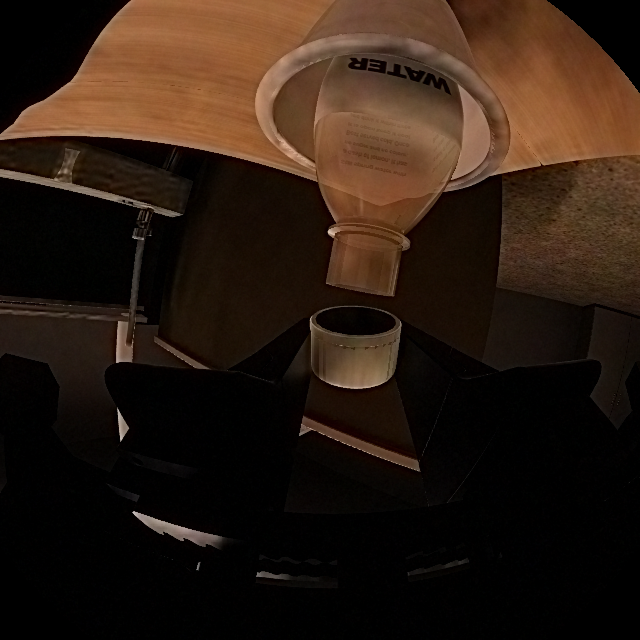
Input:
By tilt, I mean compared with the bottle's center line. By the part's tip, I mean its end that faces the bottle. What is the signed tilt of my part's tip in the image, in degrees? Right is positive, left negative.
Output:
-7.8°

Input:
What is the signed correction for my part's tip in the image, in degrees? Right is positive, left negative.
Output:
7.8°

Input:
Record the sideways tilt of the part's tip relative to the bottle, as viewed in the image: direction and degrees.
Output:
Left, 7.8°

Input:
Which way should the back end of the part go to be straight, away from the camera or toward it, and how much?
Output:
Toward the camera, 17.8 degrees.

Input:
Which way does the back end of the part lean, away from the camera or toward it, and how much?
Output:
Away from the camera, 17.8 degrees.
